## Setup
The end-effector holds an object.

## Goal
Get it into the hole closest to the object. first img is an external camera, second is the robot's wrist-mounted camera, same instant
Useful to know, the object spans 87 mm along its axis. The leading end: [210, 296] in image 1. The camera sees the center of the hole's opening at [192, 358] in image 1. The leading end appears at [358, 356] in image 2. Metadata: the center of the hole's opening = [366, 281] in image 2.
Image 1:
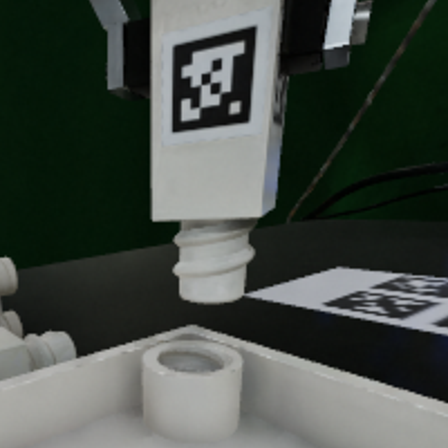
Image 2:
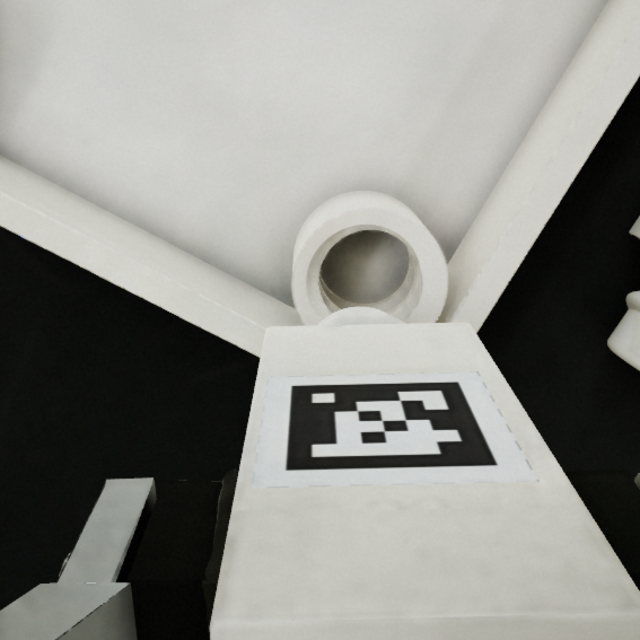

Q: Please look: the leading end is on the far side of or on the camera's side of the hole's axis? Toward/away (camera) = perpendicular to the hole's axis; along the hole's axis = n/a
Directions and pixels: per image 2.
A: far side
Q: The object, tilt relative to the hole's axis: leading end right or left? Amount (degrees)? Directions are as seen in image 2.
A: 0°
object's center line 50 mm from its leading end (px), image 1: [219, 124]
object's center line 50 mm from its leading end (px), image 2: [383, 507]
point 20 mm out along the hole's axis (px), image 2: [374, 310]
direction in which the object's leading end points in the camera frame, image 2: [-0.01, -0.25, 0.97]
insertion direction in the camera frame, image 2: [-0.02, -0.25, 0.97]
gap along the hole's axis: 18.9 mm
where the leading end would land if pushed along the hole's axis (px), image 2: [352, 323]
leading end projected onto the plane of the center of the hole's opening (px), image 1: [208, 349]
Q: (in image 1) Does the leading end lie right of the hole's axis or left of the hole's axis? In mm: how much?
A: right, 5.0 mm
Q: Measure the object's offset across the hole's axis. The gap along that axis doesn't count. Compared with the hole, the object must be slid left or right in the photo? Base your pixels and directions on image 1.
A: Left
